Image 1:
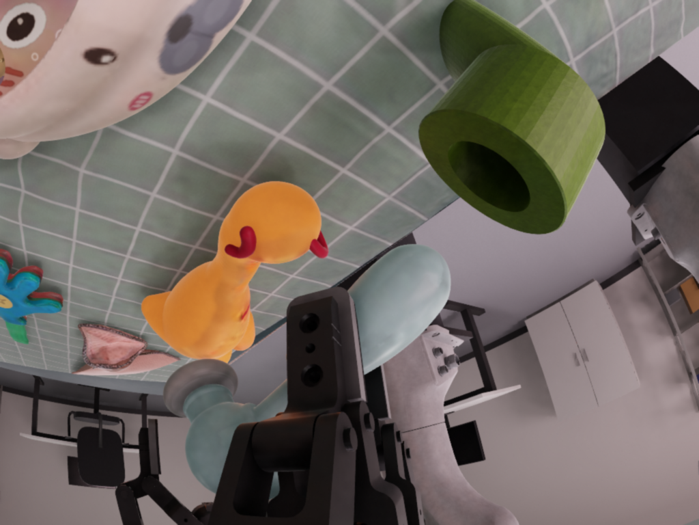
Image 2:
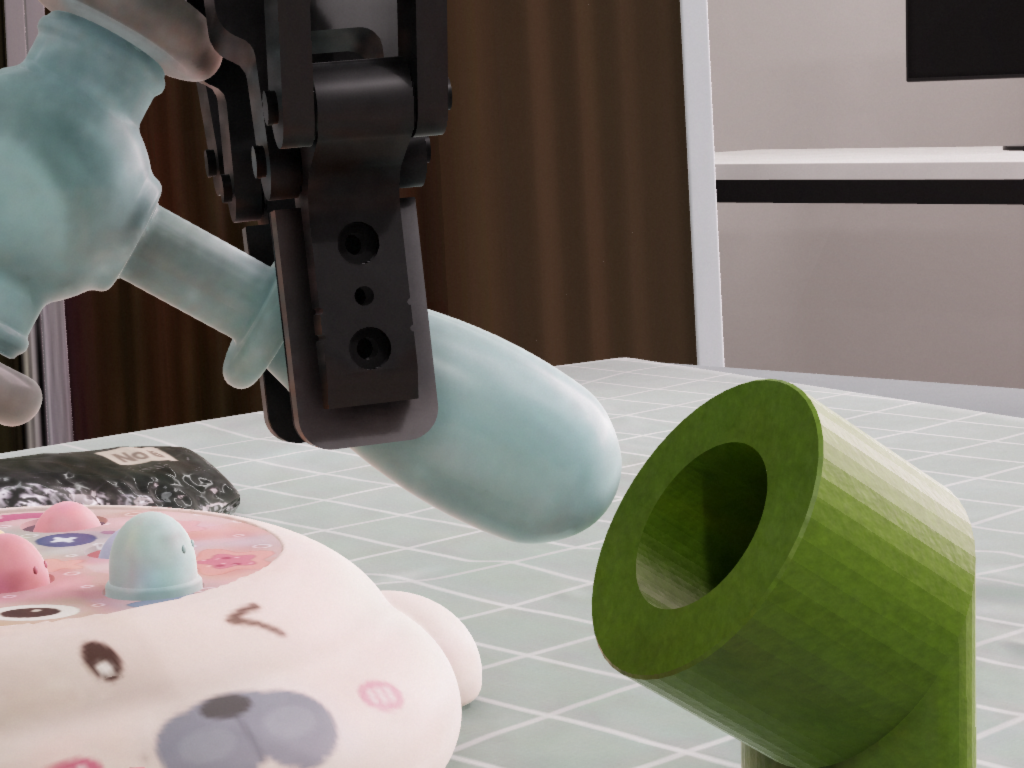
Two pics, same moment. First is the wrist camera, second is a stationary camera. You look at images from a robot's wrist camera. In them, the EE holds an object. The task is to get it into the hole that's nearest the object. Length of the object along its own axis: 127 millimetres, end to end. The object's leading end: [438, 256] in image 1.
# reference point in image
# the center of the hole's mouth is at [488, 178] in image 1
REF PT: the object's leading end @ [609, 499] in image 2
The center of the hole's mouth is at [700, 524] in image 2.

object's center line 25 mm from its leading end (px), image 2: [482, 430]
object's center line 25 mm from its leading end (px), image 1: [394, 301]
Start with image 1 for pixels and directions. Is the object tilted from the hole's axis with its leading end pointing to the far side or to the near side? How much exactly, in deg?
11 deg to the far side
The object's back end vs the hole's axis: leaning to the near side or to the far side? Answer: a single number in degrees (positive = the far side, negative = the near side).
-11
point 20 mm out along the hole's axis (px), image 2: [618, 473]
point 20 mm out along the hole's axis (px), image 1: [457, 221]
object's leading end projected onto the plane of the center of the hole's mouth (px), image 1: [479, 200]
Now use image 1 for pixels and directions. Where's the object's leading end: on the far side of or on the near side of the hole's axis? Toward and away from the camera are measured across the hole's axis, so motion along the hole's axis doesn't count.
far side
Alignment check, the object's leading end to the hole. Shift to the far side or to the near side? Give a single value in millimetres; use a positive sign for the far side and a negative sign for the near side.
-20.0
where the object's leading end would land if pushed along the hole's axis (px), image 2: [735, 576]
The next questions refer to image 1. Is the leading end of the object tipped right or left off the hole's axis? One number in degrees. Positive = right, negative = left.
7
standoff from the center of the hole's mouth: 29.5 mm
